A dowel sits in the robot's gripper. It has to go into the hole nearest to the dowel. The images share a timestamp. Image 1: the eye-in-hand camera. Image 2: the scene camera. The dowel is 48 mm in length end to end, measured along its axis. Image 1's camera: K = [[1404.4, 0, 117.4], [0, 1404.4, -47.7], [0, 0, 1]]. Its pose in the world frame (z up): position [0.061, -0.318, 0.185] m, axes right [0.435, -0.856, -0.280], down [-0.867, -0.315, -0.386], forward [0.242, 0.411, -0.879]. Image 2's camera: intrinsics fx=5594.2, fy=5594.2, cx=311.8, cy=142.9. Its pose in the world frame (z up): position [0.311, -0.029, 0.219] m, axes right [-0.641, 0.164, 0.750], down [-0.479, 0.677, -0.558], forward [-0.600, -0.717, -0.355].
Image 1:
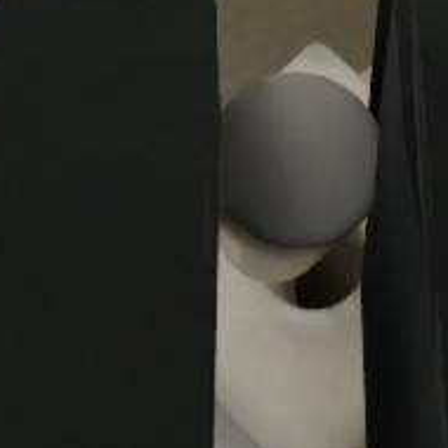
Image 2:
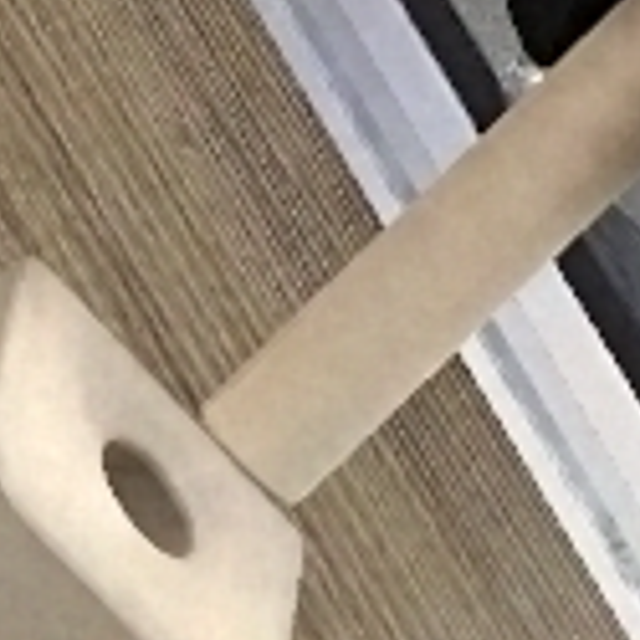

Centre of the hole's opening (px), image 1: [311, 254]
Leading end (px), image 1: [271, 226]
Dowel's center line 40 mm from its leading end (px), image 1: [289, 174]
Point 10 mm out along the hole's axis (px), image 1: [292, 231]
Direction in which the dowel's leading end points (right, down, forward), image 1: [0.08, 0.26, 0.96]
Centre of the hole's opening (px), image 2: [151, 496]
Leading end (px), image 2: [245, 458]
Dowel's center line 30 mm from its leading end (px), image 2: [561, 155]
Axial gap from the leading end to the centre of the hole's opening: 8.1 mm
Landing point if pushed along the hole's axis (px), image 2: [157, 521]
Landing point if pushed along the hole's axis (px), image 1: [287, 245]
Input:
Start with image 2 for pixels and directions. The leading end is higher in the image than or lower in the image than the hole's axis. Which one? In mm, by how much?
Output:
Lower, 1.7 mm
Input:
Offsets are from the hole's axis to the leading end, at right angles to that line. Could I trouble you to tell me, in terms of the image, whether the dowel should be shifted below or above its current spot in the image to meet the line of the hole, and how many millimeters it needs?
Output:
Above, 1.7 mm
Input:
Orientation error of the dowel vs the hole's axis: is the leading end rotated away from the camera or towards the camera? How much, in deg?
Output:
Towards, 12.1°
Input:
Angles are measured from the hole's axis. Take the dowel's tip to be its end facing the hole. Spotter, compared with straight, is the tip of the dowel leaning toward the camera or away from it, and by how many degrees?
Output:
Toward the camera, 12.1°
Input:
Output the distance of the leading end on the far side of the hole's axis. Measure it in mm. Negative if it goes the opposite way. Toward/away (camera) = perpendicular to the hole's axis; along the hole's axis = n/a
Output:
-1.6
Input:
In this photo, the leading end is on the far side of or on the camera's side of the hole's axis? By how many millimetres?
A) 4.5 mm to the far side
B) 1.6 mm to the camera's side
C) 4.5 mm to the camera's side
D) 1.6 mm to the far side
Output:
B
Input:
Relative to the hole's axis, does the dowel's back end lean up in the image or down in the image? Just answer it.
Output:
Up
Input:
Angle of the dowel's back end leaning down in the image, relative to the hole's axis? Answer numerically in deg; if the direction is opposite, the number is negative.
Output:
-7.8
